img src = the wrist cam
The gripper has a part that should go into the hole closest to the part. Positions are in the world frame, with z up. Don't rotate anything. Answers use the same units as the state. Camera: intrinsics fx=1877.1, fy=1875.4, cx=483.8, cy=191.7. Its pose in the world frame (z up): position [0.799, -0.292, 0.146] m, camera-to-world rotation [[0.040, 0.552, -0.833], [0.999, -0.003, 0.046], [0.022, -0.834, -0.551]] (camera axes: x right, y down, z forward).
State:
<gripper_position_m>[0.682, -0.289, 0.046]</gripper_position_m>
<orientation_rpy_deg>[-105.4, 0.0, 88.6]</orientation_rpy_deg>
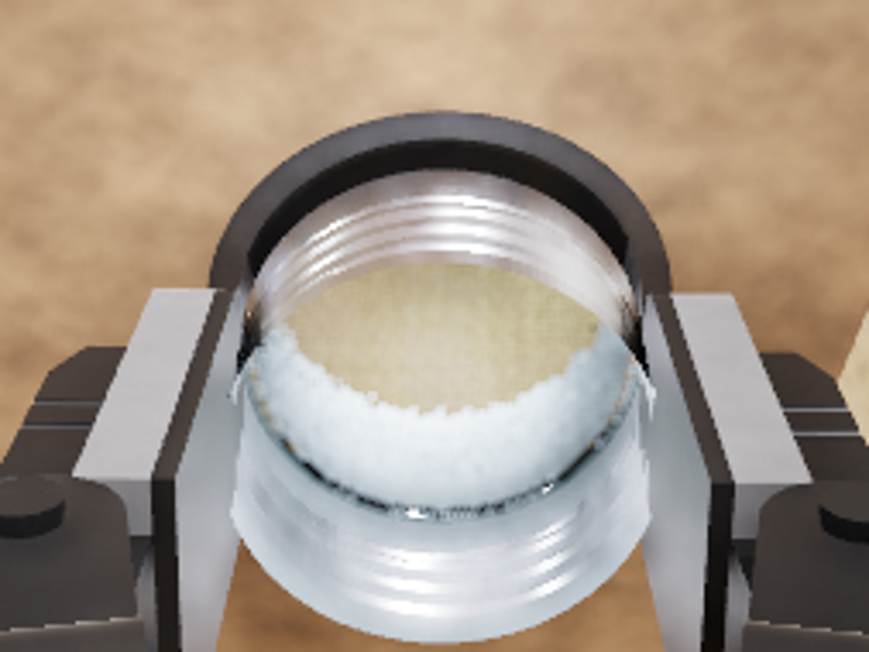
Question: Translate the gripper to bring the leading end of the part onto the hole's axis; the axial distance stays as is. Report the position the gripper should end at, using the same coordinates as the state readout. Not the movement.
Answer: [0.682, -0.289, 0.046]
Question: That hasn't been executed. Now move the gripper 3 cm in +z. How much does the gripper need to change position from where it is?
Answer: [0.000, 0.000, 0.030]
